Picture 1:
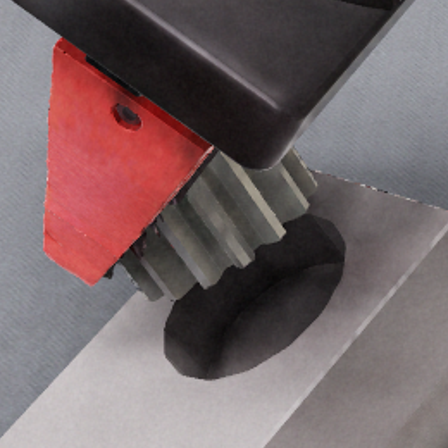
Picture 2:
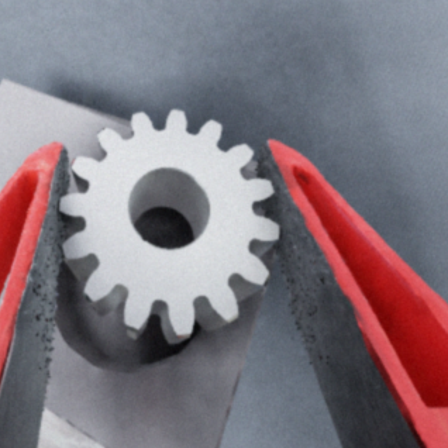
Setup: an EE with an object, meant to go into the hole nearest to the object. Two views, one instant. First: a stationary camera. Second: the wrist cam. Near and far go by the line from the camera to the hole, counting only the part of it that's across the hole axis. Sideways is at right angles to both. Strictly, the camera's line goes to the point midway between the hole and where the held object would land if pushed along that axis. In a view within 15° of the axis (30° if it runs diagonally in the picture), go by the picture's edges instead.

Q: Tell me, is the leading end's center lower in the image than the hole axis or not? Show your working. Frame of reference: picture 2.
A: Leading end at (162, 238), hole at (127, 268)
Gap along the axis ≈ 7.1 mm
Pushed straight in, it lands at (166, 241)
Its miss has a component of 26.1 px toward the top of the picture
Scale that way ≈ 4.35 px/mm
Offset = 26.1 / 4.35 = 6.0 mm
Answer: no

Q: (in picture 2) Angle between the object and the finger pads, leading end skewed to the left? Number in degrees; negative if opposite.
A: 0

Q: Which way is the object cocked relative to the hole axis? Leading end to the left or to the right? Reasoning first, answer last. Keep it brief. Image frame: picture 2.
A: Leading end at (162, 238)
20 mm back along its center line: (167, 215)
If it were straight, that would be at (146, 227)
The difference has a component of 20.1 px to the right
At about 4.95 px/mm, that's 20.1 / 4.95 = 4.1 mm
Its tail end leans asin(4.1 / 20) = 12° that way, so its leading end points to the left
Answer: left

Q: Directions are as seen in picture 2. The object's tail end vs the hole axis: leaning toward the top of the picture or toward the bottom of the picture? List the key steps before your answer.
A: Leading end at (162, 238)
20 mm back along its center line: (167, 215)
If it were straight, that would be at (146, 227)
The difference has a component of 12.1 px toward the top of the picture
At about 5.28 px/mm, that's 12.1 / 5.28 = 2.3 mm
Its tail end leans asin(2.3 / 20) = 7° that way, so its leading end points toward the bottom of the picture
Answer: up

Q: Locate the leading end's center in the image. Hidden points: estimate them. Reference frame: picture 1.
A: (229, 236)

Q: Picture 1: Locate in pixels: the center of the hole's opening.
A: (252, 293)

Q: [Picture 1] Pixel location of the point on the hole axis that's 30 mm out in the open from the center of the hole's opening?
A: (163, 191)

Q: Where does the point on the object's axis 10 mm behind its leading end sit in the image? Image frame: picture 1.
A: (201, 197)

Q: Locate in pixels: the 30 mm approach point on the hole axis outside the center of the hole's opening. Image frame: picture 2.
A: (92, 260)

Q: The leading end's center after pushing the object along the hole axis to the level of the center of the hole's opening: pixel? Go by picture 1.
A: (248, 258)

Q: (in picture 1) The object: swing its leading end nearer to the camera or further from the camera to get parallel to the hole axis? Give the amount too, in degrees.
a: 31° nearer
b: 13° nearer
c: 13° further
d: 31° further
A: c

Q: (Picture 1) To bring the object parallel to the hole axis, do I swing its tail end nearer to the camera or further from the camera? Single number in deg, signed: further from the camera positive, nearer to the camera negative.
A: -13
